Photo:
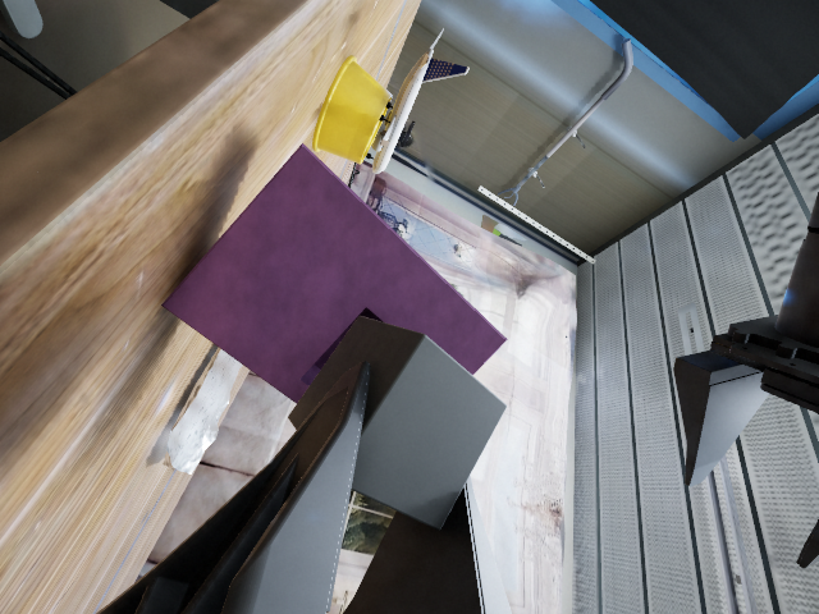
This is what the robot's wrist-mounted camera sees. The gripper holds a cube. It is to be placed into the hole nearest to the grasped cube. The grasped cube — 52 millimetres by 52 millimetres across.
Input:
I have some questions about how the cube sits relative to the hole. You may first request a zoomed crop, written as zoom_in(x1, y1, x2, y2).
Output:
zoom_in(250, 170, 570, 490)
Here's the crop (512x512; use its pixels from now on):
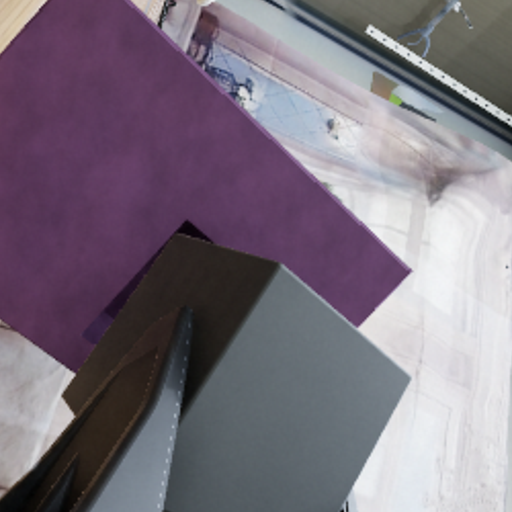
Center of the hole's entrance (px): (192, 325)
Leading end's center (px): (188, 355)
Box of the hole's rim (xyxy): [80, 219, 299, 423]
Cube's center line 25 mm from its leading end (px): (231, 385)
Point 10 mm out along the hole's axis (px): (194, 337)
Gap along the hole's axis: 33 mm
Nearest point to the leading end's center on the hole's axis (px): (197, 370)
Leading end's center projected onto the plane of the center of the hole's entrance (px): (185, 313)
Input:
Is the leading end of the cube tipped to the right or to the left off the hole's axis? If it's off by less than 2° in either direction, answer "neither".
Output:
Left
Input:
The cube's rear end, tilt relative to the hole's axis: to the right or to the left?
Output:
Right
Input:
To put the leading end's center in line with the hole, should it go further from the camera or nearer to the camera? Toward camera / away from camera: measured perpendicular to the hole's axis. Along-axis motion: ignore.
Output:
Further
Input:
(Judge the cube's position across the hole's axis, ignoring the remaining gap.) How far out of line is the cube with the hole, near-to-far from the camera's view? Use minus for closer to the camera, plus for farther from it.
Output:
-5 mm
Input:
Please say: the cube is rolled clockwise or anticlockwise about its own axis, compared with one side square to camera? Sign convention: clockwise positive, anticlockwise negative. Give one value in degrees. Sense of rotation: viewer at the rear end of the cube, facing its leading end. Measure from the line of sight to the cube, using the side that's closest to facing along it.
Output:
-0.9
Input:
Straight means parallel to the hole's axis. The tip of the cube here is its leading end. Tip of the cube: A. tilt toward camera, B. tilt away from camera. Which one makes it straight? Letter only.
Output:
A
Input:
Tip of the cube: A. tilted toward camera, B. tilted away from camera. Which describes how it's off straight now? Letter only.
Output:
B
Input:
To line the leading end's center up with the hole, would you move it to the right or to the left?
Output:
Right
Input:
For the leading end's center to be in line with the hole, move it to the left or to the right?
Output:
Right
